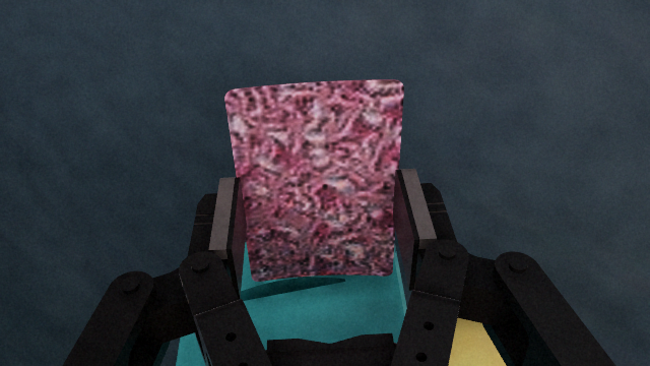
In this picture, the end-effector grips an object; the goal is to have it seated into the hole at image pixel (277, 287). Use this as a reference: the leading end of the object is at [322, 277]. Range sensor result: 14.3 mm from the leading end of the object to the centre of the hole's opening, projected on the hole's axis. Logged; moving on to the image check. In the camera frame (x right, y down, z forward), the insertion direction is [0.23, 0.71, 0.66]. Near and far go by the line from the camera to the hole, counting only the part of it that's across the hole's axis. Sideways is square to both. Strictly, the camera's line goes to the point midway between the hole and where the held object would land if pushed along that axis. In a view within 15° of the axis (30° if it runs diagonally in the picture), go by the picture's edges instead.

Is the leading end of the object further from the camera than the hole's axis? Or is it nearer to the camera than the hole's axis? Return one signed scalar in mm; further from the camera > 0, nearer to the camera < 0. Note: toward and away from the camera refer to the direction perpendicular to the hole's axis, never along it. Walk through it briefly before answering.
Leading end at [322, 277], hole at [277, 287]
Gap along the axis ≈ 14.3 mm
Pushed straight in, it lands at [330, 298]
Its miss has a component of 32.3 px nearer to the camera
Scale that way ≈ 1.87 px/mm
Offset = 32.3 / 1.87 = 17.3 mm
Answer: -17.3
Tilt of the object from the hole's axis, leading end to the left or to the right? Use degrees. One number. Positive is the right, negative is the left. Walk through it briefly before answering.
Leading end at [322, 277]
50 mm back along its center line: [318, 175]
If it were straight, that would be at [287, 187]
The difference has a component of 33.8 px to the right
At about 2.94 px/mm, that's 33.8 / 2.94 = 11.5 mm
Its tail end leans asin(11.5 / 50) = 13° that way, so its leading end points to the left
Answer: -13
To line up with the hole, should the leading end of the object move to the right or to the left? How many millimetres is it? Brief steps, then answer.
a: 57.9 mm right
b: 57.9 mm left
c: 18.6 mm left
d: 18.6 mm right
Leading end at [322, 277], hole at [277, 287]
Gap along the axis ≈ 14.3 mm
Pushed straight in, it lands at [330, 298]
Its miss has a component of 44.5 px to the right
Scale that way ≈ 2.39 px/mm
Offset = 44.5 / 2.39 = 18.6 mm
Answer: c
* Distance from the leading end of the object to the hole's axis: 25.4 mm
